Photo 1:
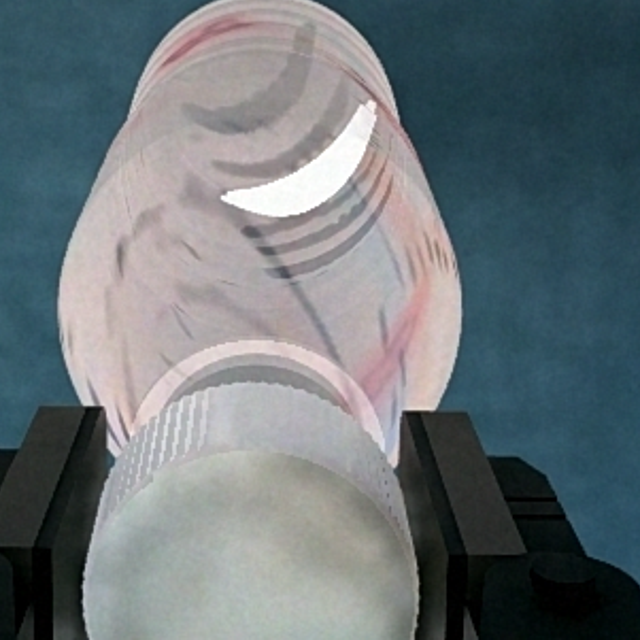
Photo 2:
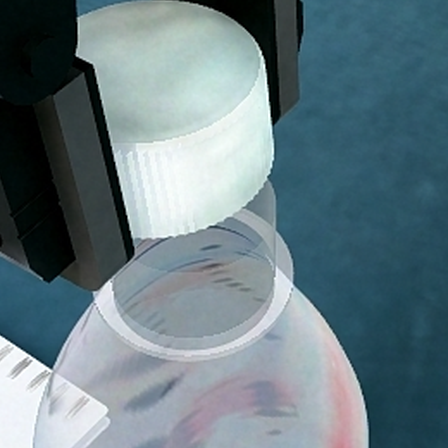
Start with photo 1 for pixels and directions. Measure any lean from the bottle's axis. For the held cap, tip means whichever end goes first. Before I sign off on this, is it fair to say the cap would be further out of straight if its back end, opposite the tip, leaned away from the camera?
No
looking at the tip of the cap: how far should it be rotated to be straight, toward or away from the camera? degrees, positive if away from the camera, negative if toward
-5°
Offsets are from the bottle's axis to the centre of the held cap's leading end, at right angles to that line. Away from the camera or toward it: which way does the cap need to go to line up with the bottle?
away
